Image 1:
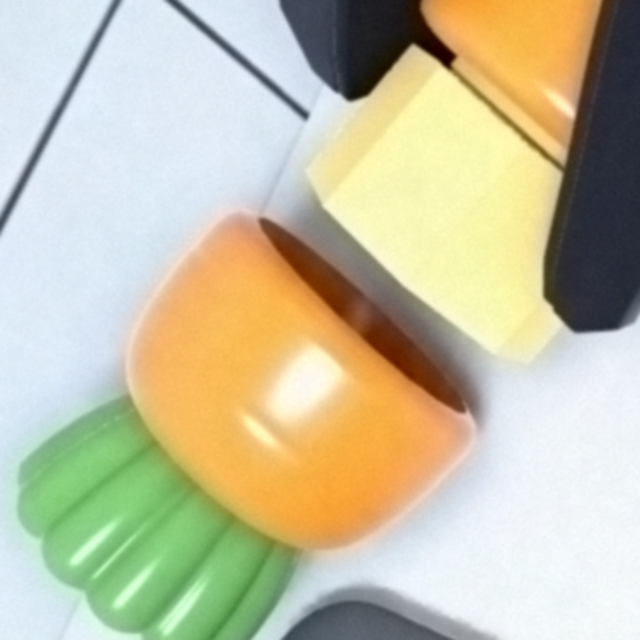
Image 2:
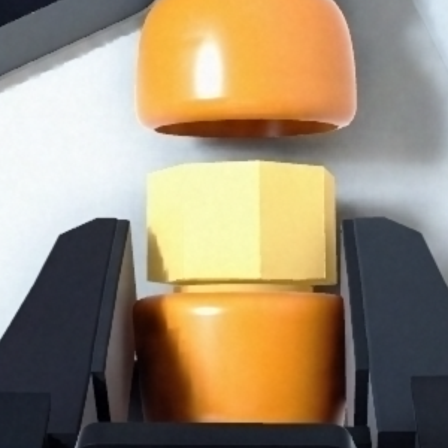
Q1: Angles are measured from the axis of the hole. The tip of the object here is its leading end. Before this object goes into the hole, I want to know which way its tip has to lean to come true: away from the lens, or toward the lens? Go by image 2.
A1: Toward the lens
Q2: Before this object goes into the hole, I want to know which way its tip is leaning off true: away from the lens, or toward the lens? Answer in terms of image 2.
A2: Away from the lens
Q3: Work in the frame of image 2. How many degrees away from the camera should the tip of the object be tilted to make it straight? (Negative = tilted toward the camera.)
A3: -5°
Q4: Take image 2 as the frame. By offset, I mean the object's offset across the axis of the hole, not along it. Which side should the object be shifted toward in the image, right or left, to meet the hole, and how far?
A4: Right, 0.7 mm
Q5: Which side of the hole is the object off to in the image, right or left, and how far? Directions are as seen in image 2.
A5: Left, 0.7 mm
